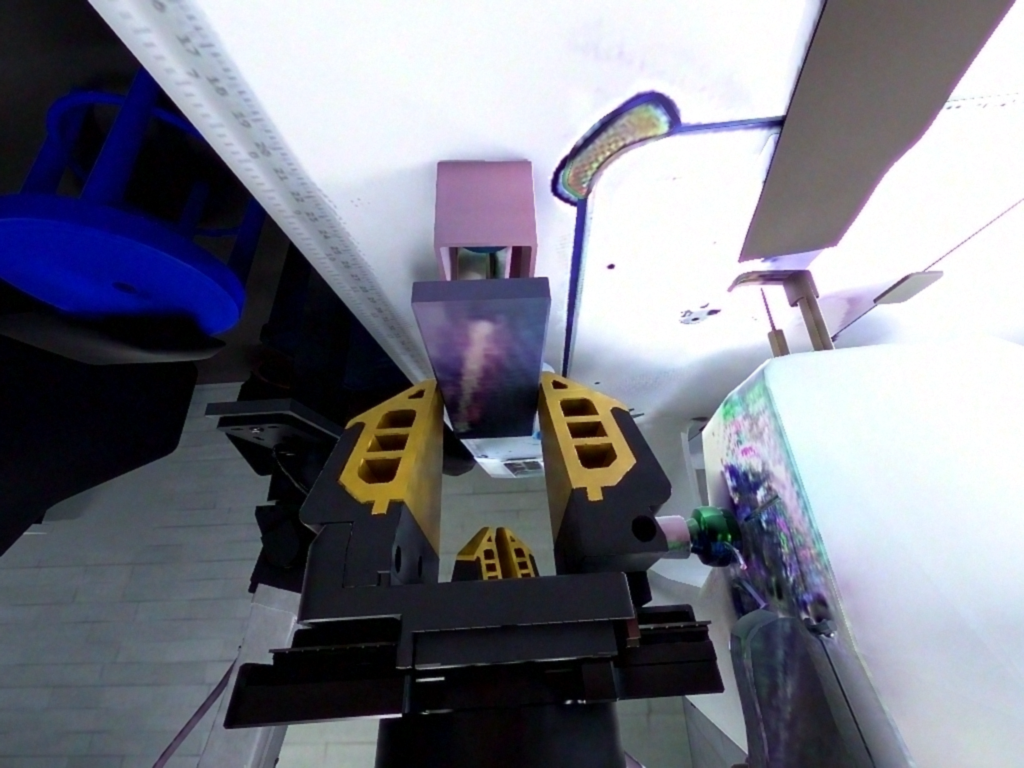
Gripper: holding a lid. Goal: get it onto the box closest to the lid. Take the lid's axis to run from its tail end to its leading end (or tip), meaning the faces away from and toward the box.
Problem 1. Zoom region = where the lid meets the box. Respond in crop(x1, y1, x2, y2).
crop(290, 110, 690, 510)
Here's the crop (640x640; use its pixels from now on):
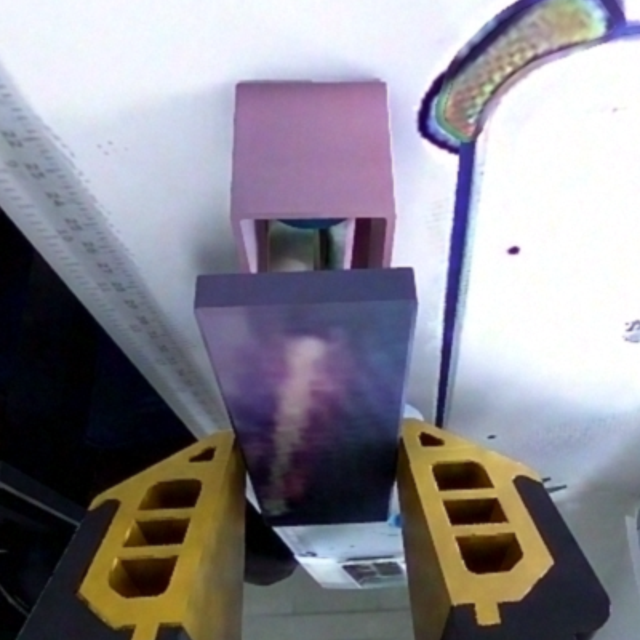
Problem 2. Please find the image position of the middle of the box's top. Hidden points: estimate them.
(319, 335)
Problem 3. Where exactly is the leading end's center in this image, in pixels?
(319, 418)
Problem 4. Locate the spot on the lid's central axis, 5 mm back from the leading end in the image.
(319, 437)
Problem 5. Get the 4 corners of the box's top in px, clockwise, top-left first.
(229, 214), (394, 211), (373, 406), (274, 409)
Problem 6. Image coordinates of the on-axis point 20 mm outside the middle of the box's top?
(320, 404)
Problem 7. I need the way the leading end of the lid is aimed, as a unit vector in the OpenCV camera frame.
[-0.05, -0.88, 0.48]
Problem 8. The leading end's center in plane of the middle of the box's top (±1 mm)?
no
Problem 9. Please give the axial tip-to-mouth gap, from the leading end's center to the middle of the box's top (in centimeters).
2.8 cm
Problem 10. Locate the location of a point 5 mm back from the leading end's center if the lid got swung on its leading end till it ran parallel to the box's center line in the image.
(319, 438)
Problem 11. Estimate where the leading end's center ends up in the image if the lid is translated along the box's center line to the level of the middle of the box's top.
(317, 313)
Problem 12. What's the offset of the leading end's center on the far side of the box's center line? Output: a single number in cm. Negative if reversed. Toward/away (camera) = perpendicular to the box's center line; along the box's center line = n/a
-1.0
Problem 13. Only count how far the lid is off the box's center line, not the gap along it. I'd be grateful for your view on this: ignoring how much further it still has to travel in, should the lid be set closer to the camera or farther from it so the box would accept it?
farther
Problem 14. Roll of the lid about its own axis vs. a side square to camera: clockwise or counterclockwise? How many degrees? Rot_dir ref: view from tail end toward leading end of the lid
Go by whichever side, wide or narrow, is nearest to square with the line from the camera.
counterclockwise, 2°
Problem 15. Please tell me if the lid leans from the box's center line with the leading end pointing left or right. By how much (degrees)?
left, 1°
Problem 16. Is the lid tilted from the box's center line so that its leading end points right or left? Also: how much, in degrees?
left, 1°
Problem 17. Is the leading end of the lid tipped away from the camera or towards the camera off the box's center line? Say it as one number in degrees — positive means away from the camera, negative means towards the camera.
7
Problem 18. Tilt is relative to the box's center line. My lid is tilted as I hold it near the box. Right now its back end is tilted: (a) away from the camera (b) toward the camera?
b
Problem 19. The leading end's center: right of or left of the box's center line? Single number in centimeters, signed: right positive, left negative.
0.0
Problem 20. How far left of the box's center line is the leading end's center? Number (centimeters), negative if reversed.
0.0
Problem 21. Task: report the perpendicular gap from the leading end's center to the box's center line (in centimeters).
1.0 cm
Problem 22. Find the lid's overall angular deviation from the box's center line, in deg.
7°
